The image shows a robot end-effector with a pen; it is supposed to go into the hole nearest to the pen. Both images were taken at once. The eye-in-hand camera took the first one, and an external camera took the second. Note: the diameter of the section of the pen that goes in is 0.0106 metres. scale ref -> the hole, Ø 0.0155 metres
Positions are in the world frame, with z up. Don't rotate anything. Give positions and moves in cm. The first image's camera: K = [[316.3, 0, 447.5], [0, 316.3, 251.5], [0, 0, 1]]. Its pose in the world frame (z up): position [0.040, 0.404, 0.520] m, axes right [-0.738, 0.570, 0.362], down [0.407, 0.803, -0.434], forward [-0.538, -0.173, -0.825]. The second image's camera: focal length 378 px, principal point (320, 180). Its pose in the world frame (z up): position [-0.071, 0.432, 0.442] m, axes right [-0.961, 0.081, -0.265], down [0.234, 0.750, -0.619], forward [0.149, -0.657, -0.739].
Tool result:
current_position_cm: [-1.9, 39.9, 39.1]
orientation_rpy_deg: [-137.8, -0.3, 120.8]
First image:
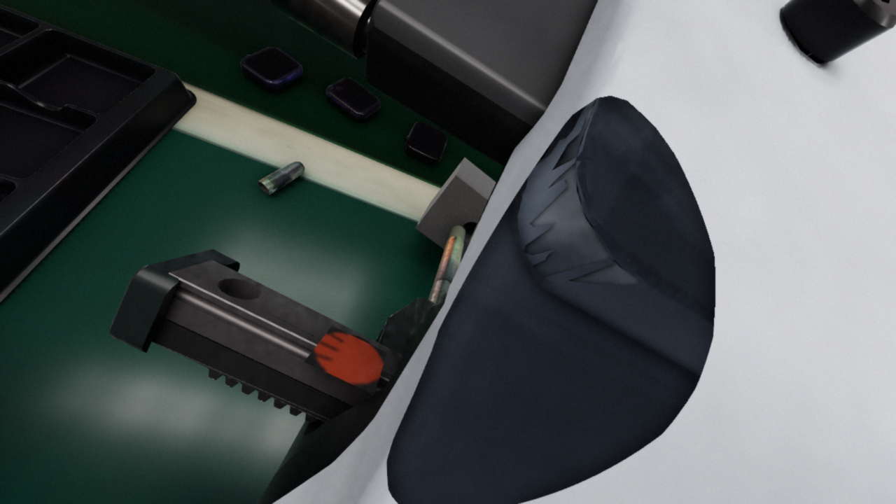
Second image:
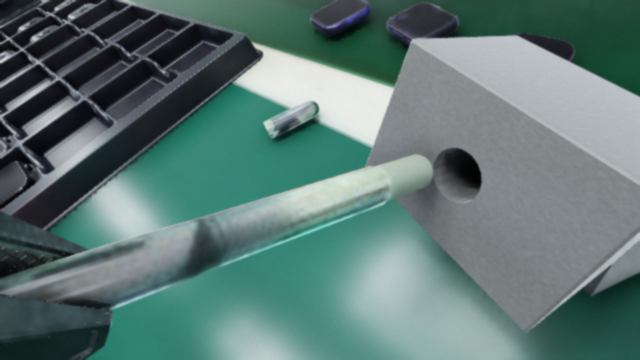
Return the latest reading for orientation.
[-137.8, -0.3, 120.8]
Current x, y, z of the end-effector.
[-1.9, 39.9, 39.1]
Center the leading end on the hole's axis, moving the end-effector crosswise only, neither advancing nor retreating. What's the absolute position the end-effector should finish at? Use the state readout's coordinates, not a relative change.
[-2.4, 40.6, 39.3]
